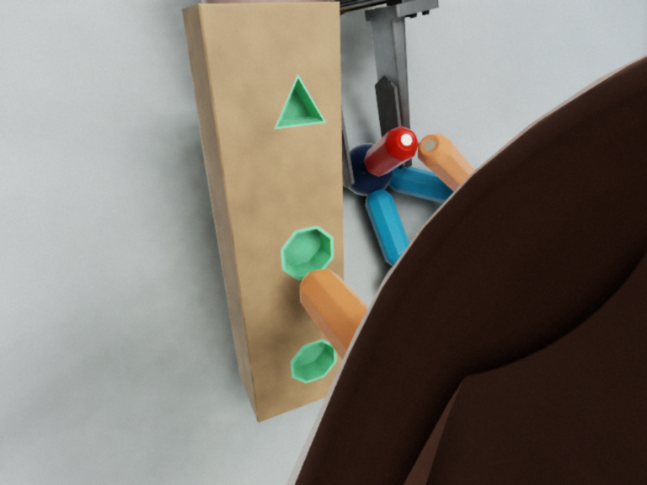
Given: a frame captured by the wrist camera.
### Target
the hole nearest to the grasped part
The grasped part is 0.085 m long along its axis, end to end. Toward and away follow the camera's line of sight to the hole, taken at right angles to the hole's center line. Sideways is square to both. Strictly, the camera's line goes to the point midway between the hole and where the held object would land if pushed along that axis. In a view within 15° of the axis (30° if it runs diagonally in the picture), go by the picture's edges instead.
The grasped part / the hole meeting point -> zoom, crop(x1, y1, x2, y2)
crop(240, 200, 400, 360)
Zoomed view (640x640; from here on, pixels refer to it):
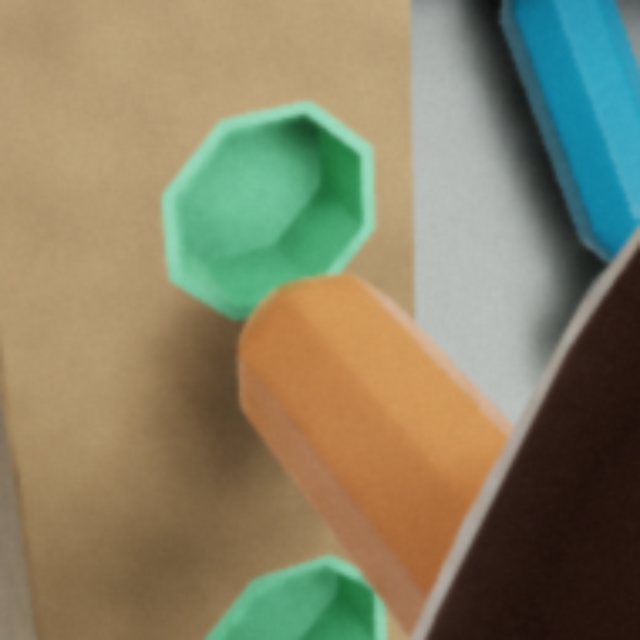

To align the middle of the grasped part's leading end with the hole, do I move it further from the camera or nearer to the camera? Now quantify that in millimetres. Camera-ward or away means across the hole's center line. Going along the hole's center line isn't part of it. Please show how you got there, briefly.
Leading end at [295, 326], hole at [271, 212]
Gap along the axis ≈ 15.2 mm
Pushed straight in, it lands at [239, 260]
Its miss has a component of 14.4 px further from the camera
Scale that way ≈ 7.62 px/mm
Offset = 14.4 / 7.62 = 1.9 mm
Answer: nearer, 1.9 mm
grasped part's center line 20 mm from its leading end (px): [382, 430]
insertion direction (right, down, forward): [-0.41, -0.39, 0.82]
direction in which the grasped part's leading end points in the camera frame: [-0.42, -0.40, 0.82]
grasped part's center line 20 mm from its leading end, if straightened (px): [381, 429]
